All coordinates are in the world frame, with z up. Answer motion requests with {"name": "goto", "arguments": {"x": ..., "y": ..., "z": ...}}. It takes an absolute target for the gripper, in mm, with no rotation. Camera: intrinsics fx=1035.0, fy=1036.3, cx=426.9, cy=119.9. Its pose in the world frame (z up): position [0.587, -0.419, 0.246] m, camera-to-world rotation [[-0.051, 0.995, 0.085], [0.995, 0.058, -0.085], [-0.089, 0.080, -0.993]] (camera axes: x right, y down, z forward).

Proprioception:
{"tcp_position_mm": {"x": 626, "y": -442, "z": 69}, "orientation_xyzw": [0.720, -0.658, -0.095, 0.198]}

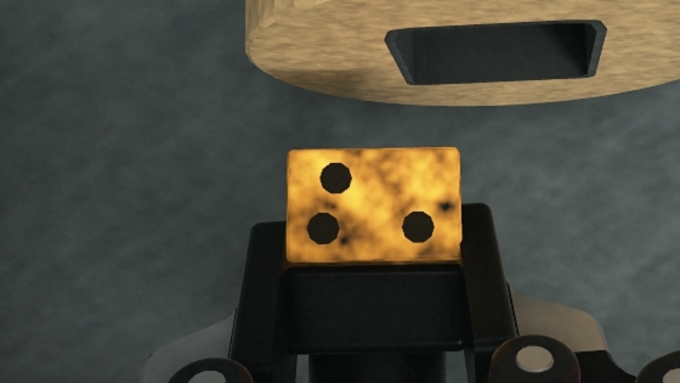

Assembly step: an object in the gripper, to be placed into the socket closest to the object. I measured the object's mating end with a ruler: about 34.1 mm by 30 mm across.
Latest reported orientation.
[0.720, -0.658, -0.095, 0.198]
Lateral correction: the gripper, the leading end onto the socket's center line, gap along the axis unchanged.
{"name": "goto", "arguments": {"x": 624, "y": -420, "z": 67}}
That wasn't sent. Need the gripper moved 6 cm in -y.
{"name": "goto", "arguments": {"x": 626, "y": -502, "z": 69}}
